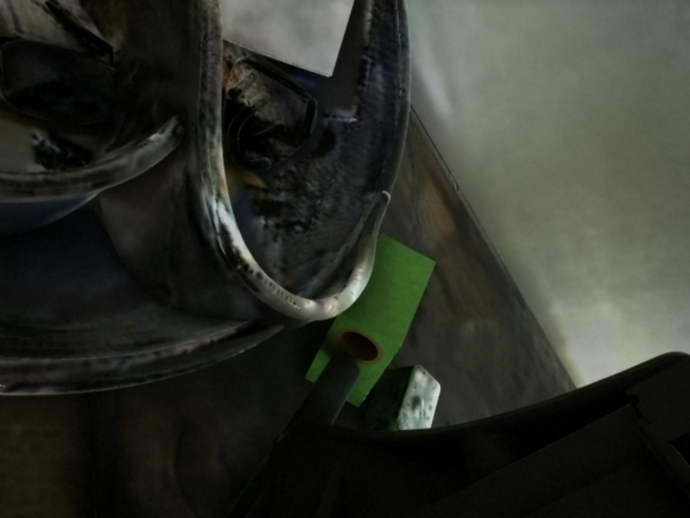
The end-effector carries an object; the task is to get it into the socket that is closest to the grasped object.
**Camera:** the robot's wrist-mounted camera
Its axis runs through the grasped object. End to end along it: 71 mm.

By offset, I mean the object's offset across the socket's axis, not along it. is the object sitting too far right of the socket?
no

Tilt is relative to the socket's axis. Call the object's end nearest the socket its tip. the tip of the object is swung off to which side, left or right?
right

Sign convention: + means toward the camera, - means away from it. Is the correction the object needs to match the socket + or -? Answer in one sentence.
The correction is +.

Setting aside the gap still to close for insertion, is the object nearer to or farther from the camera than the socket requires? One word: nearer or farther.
farther

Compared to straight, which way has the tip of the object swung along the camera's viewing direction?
Toward the camera

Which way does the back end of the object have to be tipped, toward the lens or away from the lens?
Toward the lens

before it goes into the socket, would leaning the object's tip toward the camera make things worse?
yes
